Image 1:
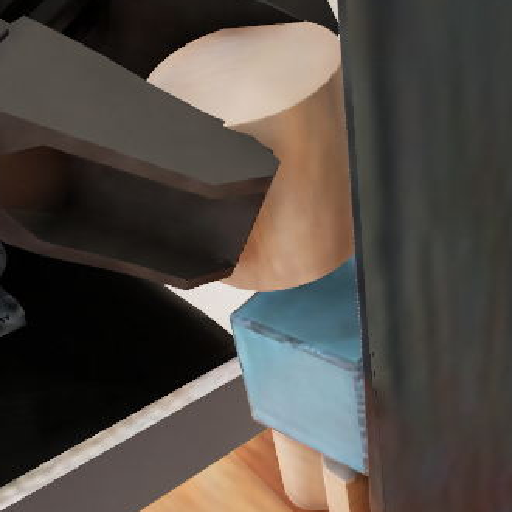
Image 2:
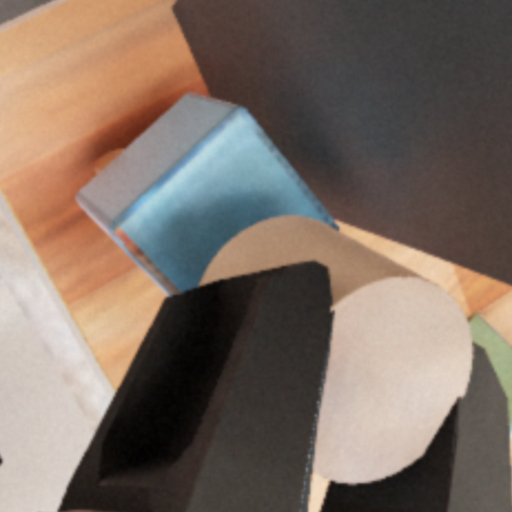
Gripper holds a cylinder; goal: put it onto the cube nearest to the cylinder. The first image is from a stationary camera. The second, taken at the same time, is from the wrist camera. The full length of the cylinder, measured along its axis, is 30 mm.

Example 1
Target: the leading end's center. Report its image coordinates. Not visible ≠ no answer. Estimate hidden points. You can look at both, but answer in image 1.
[281, 231]
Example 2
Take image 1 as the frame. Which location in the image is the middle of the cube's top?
[338, 293]
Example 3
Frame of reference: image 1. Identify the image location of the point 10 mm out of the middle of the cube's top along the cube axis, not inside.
[332, 248]
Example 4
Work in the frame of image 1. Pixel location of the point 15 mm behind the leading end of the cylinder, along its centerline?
[262, 156]
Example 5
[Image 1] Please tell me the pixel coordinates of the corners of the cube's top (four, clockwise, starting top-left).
[223, 315], [321, 230], [454, 270], [360, 371]
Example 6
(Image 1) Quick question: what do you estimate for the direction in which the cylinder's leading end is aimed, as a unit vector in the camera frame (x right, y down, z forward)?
[0.23, 0.68, 0.70]
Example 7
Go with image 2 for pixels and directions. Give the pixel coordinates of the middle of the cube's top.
[232, 230]
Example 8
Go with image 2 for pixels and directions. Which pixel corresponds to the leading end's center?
[279, 305]
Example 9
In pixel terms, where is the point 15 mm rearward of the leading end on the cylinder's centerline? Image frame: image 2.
[327, 341]
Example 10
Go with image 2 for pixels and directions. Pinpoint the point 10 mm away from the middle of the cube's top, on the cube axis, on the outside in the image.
[254, 243]
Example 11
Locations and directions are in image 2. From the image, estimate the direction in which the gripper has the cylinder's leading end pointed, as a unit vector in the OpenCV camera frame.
[-0.49, -0.30, 0.82]
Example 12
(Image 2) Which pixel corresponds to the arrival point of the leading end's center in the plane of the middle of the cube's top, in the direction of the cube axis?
[240, 278]
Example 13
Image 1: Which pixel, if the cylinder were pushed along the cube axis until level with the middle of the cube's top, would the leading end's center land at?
[294, 308]
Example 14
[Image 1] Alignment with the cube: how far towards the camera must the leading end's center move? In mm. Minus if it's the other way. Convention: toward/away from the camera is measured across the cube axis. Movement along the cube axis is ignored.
-2.7
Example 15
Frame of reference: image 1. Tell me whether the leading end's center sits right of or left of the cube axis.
Left
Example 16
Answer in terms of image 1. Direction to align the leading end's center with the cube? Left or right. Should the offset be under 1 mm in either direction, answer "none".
Right
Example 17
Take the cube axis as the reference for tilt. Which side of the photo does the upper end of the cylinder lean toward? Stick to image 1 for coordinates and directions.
The left.
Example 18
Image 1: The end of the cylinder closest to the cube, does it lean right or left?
It leans right.
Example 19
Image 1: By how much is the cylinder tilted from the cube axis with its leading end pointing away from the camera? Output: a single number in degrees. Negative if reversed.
+5.1
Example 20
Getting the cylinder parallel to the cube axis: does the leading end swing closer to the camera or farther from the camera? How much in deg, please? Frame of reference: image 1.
5.1° closer
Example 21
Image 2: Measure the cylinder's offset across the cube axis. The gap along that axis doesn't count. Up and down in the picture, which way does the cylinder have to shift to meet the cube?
Up
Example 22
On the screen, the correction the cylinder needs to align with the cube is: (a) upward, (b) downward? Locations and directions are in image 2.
(a) upward
